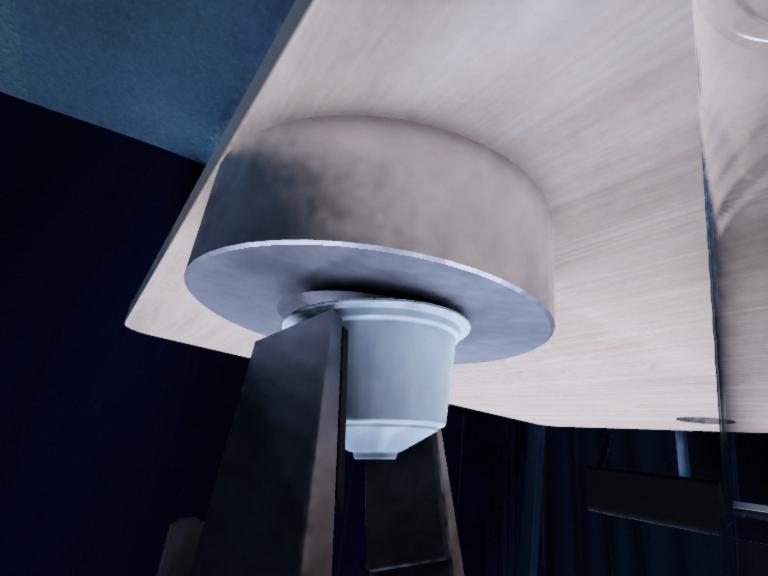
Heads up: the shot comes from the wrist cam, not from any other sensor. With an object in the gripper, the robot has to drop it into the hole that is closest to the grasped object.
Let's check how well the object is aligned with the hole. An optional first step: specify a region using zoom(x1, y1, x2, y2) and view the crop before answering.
zoom(200, 106, 670, 576)
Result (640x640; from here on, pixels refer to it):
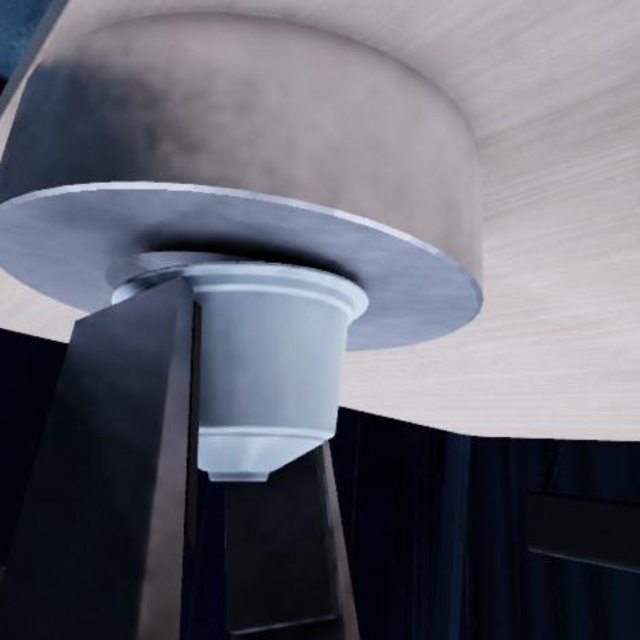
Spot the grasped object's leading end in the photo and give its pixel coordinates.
(240, 300)
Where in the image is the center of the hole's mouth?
(228, 297)
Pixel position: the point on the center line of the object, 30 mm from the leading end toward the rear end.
(238, 446)
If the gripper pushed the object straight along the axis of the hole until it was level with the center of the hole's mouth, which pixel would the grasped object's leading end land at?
(242, 282)
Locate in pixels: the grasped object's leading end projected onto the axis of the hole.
(226, 314)
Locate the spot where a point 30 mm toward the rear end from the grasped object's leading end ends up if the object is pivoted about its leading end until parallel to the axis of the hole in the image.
(220, 445)
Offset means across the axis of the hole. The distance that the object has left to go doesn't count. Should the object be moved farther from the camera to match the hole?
Yes
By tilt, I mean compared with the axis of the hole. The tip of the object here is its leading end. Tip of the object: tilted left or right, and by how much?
Left by 7°
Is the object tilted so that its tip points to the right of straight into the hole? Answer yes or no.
no
